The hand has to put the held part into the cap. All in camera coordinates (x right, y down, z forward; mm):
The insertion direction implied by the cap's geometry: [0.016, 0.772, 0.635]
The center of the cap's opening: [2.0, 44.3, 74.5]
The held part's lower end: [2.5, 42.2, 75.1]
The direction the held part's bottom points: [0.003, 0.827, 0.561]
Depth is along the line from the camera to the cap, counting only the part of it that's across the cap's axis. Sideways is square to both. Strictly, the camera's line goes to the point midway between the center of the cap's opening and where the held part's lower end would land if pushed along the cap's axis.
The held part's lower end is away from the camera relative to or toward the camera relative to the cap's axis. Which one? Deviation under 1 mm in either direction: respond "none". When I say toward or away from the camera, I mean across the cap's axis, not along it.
away

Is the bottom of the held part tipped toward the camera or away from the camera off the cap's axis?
toward

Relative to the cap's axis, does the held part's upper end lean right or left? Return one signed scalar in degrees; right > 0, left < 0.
1

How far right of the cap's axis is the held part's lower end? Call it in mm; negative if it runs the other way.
0.5
